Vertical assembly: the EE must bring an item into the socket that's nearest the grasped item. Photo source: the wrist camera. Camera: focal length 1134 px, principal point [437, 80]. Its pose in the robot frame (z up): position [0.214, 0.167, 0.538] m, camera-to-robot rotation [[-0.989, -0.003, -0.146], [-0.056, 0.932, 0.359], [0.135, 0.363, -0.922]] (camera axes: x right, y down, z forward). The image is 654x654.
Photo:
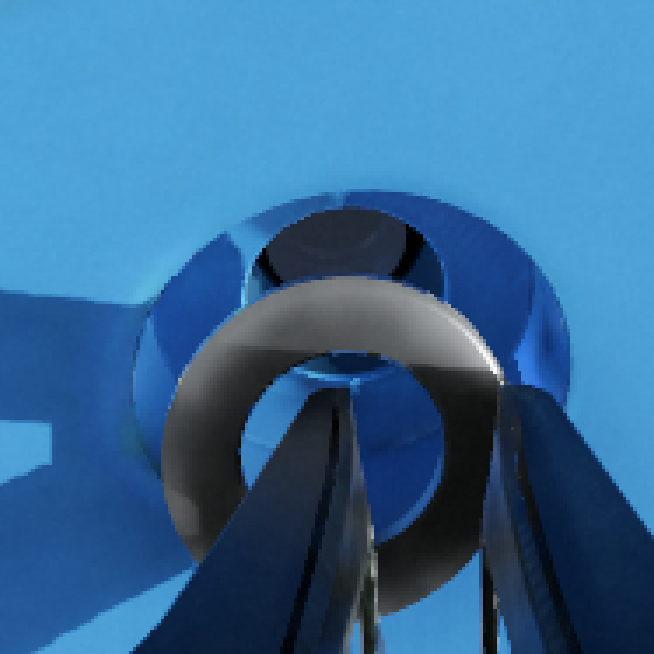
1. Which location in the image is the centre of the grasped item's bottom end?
[341, 442]
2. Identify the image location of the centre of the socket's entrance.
[356, 387]
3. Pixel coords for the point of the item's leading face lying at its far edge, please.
[361, 608]
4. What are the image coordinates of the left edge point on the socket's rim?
[134, 415]
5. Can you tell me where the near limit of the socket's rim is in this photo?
[338, 192]
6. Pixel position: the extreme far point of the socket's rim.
[372, 555]
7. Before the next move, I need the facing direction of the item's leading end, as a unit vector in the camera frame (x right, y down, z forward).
[-0.16, -0.07, 0.99]
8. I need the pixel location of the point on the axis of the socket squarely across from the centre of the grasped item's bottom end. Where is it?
[362, 438]
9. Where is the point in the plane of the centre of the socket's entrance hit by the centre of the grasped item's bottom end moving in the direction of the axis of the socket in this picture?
[337, 391]
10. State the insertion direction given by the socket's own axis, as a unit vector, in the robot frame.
[0.00, 0.00, -1.00]
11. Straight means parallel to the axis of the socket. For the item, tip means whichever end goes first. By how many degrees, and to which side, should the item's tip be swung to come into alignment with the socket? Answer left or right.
2.6 degrees, right
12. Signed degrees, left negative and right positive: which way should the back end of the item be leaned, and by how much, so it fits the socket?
-2.6°
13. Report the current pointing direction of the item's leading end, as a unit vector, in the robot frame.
[0.01, 0.30, -0.95]
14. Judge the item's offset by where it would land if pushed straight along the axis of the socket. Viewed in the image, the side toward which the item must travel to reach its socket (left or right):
Right
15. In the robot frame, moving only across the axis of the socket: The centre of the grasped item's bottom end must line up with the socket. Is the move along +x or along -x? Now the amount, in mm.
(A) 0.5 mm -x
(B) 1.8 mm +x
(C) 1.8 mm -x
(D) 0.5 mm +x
C
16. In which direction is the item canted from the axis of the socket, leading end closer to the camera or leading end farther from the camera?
farther
